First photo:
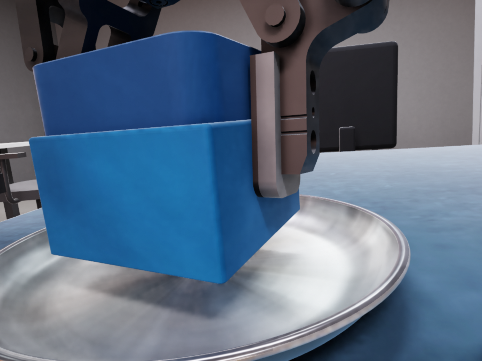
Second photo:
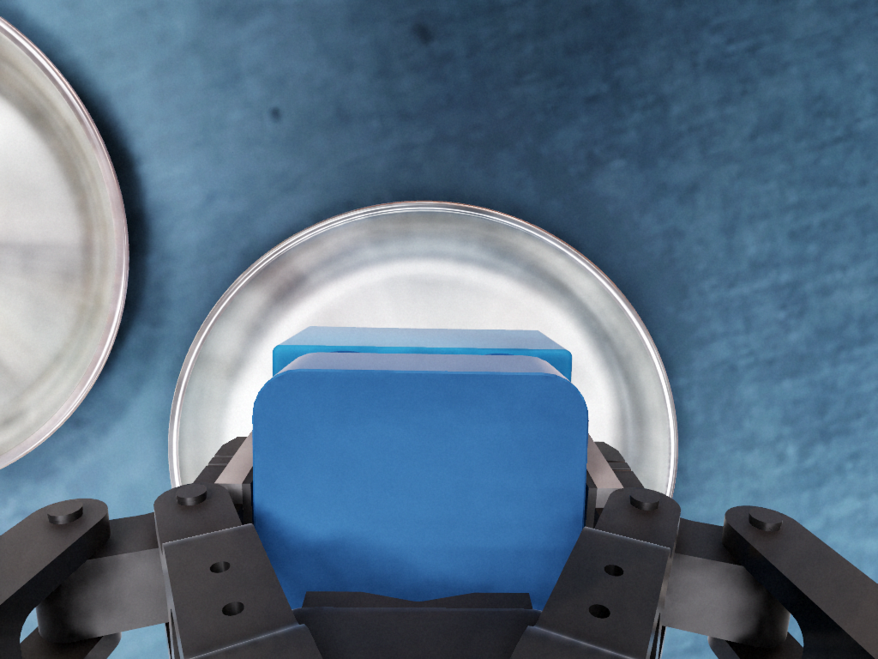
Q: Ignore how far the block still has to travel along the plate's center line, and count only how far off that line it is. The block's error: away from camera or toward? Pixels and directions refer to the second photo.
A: Toward the camera.

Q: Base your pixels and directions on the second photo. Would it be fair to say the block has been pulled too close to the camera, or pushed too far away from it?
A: pulled

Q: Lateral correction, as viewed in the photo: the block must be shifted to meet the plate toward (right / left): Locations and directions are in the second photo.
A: Right

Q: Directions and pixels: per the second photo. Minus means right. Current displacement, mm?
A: 1.1 mm

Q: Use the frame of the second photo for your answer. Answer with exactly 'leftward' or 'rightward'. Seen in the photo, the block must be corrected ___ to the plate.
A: rightward
